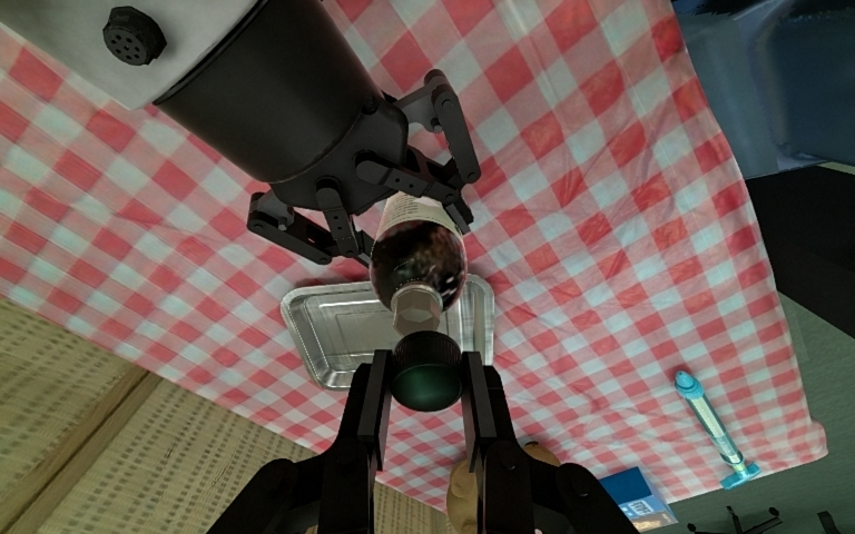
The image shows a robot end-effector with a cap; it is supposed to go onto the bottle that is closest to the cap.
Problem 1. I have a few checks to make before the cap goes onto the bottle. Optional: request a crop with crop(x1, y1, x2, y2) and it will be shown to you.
crop(330, 290, 490, 450)
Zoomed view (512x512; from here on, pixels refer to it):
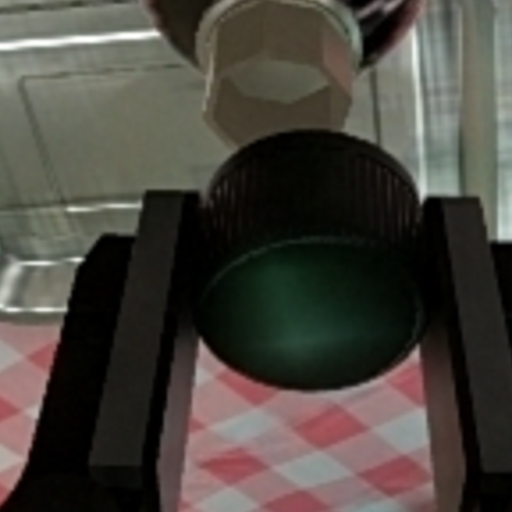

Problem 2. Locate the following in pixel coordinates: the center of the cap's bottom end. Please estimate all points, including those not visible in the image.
(312, 213)

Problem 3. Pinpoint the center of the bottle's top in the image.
(277, 110)

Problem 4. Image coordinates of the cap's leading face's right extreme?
(421, 214)

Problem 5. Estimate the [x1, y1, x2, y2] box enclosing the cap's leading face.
[203, 127, 422, 289]

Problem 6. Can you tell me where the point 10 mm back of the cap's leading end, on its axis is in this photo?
(311, 271)

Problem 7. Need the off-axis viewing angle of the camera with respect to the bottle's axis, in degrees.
43

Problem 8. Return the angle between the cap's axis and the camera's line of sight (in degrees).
45

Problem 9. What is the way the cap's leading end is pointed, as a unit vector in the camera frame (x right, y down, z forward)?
[0.00, -0.49, 0.87]

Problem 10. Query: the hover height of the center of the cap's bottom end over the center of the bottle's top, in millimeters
26.5

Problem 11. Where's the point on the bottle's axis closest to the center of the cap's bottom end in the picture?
(273, 243)

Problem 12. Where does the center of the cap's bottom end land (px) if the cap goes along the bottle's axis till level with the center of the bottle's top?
(311, 81)

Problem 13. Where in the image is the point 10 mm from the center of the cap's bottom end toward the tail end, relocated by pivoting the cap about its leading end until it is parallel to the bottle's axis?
(312, 274)

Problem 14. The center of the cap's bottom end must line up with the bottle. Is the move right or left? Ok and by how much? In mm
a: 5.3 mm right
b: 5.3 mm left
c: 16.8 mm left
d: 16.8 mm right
b

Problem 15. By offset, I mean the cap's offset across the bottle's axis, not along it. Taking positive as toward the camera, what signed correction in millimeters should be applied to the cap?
-6.0 mm

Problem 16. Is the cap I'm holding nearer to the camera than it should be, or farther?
It's nearer than it should be.

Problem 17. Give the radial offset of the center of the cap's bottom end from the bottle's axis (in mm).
8.0
